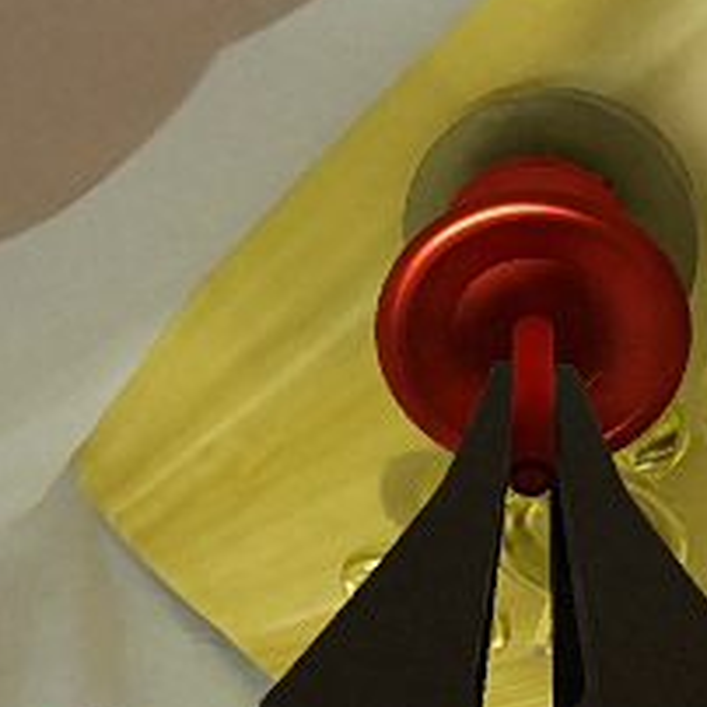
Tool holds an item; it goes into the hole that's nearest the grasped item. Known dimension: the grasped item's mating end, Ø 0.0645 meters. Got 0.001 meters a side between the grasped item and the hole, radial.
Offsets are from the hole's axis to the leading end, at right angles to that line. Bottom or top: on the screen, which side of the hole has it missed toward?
top
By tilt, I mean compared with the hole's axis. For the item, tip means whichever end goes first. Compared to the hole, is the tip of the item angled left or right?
Left.
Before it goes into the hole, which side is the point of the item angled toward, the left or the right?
It's angled toward the left.
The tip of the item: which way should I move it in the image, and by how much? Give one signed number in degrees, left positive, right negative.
-14.2°
